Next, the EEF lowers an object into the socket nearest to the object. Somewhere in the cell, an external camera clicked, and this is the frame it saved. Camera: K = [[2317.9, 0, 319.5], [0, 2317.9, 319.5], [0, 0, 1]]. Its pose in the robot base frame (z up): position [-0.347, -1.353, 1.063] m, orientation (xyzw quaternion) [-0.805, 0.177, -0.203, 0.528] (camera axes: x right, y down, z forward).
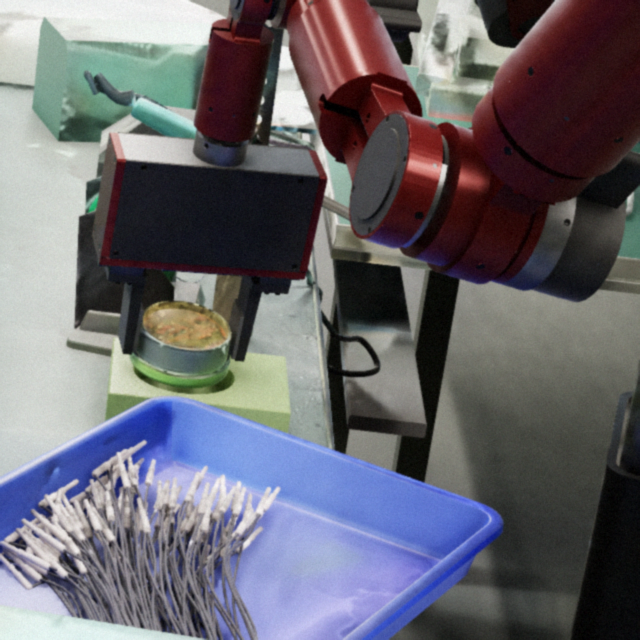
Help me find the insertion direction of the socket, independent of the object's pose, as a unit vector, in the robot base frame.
[0.00, 0.00, -1.00]
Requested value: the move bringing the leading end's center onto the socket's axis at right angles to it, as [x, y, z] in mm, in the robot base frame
[2.1, -6.6, 0.0]
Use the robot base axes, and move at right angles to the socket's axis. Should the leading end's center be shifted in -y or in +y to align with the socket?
-y
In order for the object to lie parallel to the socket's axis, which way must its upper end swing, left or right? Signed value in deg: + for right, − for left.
-3.7
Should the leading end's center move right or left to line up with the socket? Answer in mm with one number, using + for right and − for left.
5.1
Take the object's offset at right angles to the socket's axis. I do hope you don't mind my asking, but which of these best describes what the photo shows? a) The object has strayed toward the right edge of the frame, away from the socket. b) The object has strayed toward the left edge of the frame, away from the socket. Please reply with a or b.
b
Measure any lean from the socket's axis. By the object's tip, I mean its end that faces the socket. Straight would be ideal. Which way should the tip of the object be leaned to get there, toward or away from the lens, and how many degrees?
Toward the lens, 10.2°
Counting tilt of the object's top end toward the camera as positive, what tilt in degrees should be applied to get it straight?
-10.2°
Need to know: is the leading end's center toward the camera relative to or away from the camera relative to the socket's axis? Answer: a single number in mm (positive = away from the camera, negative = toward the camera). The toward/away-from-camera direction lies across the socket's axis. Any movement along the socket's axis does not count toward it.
4.7
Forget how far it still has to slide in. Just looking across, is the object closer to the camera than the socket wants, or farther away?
farther away
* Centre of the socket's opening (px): [184, 373]
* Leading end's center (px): [178, 360]
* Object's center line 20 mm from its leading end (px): [183, 338]
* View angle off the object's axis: 57.4°
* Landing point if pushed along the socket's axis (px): [177, 369]
